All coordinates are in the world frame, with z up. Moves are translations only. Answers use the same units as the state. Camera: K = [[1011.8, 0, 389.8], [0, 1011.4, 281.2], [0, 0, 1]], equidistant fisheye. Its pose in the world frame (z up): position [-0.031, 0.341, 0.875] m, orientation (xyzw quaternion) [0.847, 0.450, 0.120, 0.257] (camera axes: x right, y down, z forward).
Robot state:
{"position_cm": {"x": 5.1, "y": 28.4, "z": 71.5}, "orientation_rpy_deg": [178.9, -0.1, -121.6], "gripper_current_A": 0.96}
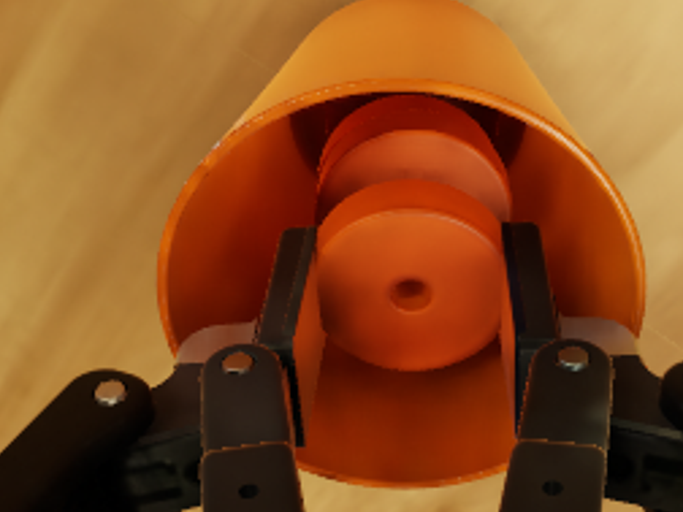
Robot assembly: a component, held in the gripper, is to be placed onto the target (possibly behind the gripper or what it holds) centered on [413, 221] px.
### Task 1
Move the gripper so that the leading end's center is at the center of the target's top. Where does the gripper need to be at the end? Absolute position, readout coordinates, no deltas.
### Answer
{"x": 4.6, "y": 28.8, "z": 71.2}
